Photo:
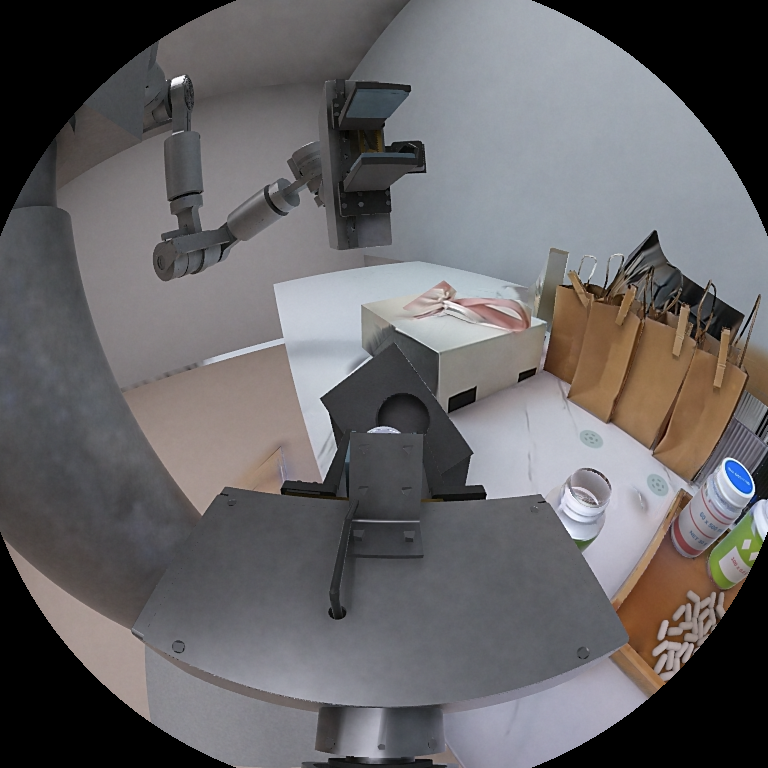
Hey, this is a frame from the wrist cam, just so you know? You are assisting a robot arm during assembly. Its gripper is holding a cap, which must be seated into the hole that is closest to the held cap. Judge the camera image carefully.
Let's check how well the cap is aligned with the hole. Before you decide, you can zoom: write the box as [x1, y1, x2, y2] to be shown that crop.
[290, 360, 480, 550]
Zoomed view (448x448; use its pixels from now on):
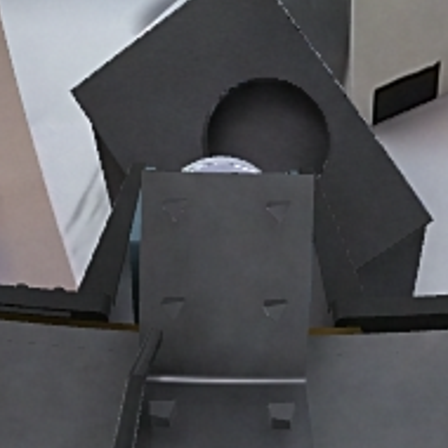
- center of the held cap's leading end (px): (220, 217)
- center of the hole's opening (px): (264, 142)
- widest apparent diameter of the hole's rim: 129 px
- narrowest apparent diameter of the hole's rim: 126 px
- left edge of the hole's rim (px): (201, 140)
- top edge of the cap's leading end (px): (220, 156)
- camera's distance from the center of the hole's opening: 20.9 cm
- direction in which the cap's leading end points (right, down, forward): [-0.01, 0.00, 1.00]
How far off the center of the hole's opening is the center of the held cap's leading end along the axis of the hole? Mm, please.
Can't tell exactly from nearly end-on: about 0 to 11 mm. A look from the side would help.
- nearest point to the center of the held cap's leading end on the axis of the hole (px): (261, 144)
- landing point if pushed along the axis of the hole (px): (224, 212)
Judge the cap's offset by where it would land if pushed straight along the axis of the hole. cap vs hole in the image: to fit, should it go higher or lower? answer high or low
high
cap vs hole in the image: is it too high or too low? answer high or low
low
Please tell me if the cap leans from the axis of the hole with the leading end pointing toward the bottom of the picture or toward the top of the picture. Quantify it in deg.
1 degree up
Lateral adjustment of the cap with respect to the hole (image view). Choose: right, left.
Right
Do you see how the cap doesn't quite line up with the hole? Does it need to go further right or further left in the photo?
It needs to go further right.
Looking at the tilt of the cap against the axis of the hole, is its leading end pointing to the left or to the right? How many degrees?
11 degrees left
